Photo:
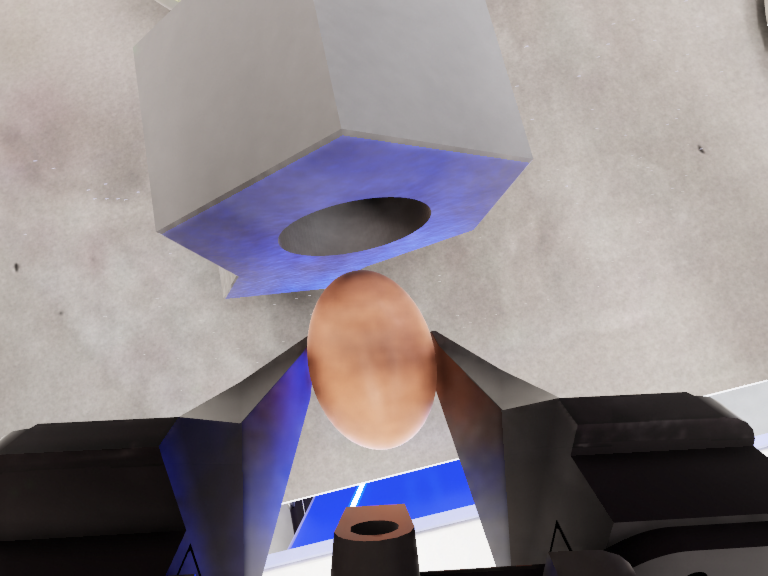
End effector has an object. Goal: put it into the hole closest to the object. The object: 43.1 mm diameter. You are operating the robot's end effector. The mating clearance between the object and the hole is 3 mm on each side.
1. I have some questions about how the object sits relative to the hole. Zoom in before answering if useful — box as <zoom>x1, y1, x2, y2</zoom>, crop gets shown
<zoom>160, 136, 600, 576</zoom>
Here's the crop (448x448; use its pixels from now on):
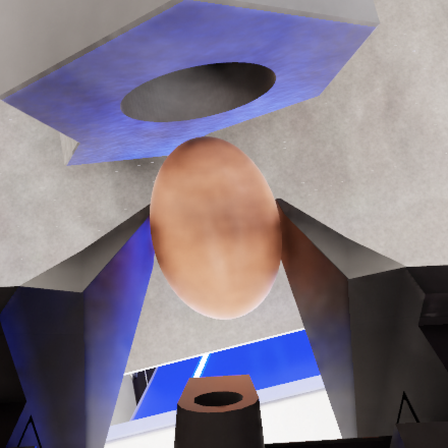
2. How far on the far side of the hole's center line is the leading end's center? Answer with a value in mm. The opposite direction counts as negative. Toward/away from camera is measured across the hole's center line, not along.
9.7
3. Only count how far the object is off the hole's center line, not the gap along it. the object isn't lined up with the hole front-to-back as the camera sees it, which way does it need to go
forward, toward the camera
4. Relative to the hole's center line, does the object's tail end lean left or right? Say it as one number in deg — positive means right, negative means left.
0
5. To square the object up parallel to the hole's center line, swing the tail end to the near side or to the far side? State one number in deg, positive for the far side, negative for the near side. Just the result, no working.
-11
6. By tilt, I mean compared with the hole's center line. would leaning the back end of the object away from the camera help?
no
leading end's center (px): (196, 137)
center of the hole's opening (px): (199, 97)
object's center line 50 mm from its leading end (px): (228, 281)
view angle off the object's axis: 88°
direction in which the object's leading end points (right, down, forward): [-0.21, -0.98, -0.03]
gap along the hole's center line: 10.3 mm
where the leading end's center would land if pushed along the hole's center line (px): (190, 108)
